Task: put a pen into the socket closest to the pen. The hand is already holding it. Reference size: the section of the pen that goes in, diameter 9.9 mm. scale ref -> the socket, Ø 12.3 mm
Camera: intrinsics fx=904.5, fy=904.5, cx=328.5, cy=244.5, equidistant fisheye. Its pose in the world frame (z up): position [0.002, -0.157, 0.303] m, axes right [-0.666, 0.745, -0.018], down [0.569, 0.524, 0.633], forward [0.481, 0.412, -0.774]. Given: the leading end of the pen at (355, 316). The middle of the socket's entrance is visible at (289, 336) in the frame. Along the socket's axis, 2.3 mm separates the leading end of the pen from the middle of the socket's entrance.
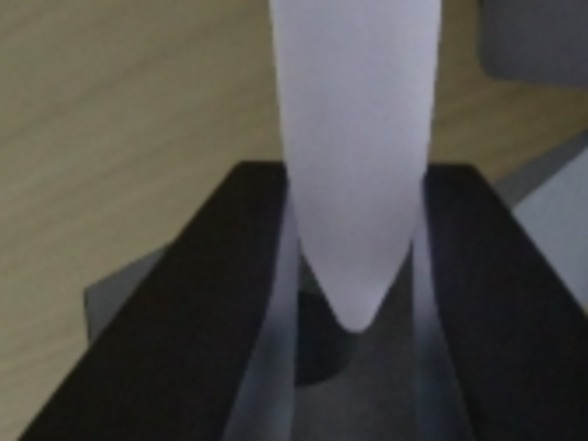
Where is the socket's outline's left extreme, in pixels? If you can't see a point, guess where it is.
(221, 330)
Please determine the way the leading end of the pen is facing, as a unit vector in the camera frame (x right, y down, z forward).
[0.02, 0.58, 0.81]
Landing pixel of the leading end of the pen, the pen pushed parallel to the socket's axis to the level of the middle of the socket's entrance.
(353, 334)
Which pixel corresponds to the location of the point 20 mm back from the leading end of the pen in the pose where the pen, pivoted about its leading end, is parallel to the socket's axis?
(376, 125)
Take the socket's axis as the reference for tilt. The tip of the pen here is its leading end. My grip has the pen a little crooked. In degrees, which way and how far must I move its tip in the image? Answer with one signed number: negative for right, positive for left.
4°
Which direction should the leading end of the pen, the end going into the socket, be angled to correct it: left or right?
left
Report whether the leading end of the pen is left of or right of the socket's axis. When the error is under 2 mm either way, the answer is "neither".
right
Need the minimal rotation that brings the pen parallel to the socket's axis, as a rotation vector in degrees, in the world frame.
[9, -12, -4]
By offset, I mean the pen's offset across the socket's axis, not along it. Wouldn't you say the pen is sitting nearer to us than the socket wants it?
No
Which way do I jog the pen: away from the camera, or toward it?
toward
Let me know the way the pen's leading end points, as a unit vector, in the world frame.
[0.71, 0.65, -0.26]
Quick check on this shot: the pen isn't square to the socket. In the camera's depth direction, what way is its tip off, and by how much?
Away from the camera, 15°
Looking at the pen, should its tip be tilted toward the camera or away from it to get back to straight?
toward
